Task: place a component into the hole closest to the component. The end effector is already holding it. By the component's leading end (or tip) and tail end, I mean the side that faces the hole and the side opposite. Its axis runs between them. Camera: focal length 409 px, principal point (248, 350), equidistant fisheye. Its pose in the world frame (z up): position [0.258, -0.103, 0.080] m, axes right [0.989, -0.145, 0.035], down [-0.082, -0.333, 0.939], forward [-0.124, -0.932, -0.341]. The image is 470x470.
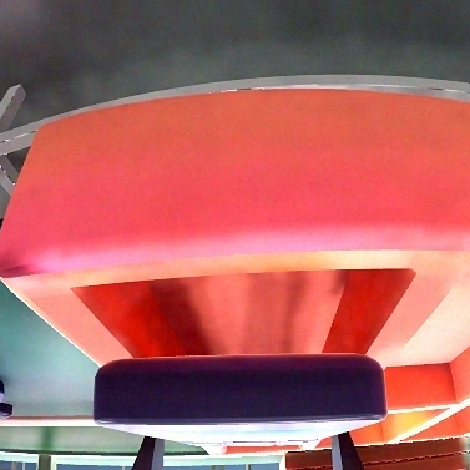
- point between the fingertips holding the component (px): (247, 407)
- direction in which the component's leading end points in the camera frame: [-0.02, -0.97, 0.25]
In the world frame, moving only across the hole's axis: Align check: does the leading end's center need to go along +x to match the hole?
yes
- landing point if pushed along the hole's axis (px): (246, 381)
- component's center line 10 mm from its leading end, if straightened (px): (248, 429)
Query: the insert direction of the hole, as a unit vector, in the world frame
[0.00, 0.00, -1.00]
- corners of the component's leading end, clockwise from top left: (99, 352), (377, 346), (303, 416), (199, 418)
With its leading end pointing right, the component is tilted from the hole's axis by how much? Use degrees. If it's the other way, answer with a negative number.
1.1
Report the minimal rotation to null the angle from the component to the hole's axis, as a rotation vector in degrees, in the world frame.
[-5, 2, 0]
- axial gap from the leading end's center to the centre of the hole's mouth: 6.2 mm
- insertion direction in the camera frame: [-0.04, -0.94, 0.34]
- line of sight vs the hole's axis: 74.4 degrees
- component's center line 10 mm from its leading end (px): (247, 429)
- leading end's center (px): (247, 399)
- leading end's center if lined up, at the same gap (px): (255, 398)
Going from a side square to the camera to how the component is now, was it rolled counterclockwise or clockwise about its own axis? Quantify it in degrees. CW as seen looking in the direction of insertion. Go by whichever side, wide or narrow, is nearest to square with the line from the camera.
counterclockwise, 1.6 degrees
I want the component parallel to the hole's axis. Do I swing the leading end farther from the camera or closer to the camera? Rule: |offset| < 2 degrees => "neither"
farther
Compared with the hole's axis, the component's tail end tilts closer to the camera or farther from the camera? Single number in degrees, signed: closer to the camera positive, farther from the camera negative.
-5.2
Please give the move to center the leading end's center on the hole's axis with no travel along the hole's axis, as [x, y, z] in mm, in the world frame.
[2.8, 0.3, 0.0]
